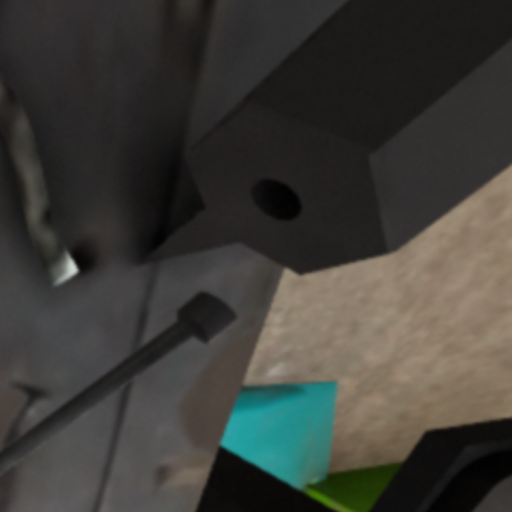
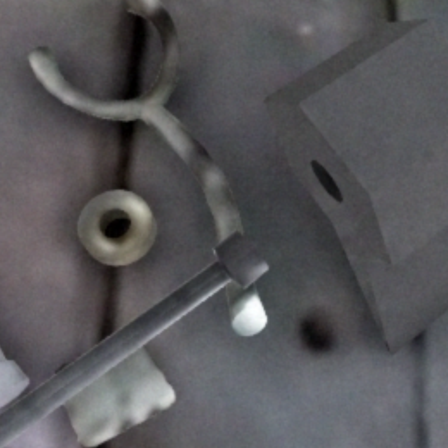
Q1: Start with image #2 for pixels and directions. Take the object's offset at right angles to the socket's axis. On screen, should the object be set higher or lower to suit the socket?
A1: higher

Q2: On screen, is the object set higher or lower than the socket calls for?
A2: lower

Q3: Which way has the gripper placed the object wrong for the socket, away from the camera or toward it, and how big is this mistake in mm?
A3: Toward the camera, 7 mm.

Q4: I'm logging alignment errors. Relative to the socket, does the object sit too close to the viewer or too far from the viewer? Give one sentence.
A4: It sits too close to the viewer.

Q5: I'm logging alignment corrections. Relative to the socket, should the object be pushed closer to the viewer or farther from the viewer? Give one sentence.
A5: It should be pushed farther from the viewer.

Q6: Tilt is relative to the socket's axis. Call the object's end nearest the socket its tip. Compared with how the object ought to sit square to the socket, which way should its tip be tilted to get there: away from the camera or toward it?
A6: Away from the camera

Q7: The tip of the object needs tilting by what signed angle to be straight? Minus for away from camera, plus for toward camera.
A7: -4°
